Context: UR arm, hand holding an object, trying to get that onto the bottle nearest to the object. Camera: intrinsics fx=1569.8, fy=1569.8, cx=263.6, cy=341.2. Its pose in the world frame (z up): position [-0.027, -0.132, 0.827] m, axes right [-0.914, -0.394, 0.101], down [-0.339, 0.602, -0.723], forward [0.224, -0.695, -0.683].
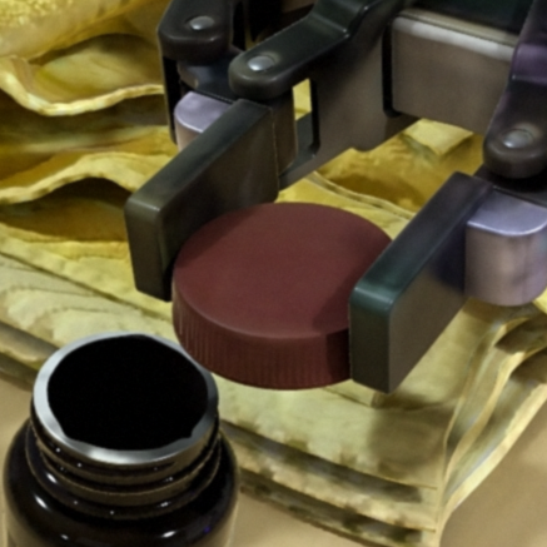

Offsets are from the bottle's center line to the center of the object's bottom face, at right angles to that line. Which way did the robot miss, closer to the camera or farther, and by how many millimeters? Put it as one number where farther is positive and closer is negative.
-1 mm
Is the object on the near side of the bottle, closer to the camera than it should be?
Yes
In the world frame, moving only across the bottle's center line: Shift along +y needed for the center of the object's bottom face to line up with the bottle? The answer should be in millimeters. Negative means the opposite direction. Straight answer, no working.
9
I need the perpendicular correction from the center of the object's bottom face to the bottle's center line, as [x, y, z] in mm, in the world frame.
[26.8, 8.6, 0.0]
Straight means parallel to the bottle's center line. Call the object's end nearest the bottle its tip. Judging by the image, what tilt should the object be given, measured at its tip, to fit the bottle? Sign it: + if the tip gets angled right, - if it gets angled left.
-7°
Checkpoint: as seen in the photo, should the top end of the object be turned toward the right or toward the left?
right
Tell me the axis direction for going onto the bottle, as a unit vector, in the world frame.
[0.00, 0.00, -1.00]
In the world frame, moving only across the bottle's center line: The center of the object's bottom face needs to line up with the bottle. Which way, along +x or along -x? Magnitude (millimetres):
27 mm +x
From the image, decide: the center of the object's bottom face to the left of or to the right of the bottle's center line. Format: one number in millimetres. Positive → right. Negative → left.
28
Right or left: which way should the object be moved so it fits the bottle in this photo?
left
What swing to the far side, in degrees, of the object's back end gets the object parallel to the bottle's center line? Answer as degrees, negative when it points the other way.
-4
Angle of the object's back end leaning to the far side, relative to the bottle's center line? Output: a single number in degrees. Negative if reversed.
4
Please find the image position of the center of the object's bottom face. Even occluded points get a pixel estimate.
(289, 314)
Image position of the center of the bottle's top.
(126, 393)
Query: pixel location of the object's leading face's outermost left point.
(172, 313)
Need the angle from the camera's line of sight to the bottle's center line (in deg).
45
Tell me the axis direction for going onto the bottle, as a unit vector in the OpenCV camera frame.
[-0.10, 0.72, 0.68]
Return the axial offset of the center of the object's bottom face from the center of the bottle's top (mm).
26
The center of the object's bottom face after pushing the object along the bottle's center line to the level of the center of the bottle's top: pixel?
(274, 413)
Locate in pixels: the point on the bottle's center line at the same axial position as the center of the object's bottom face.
(132, 292)
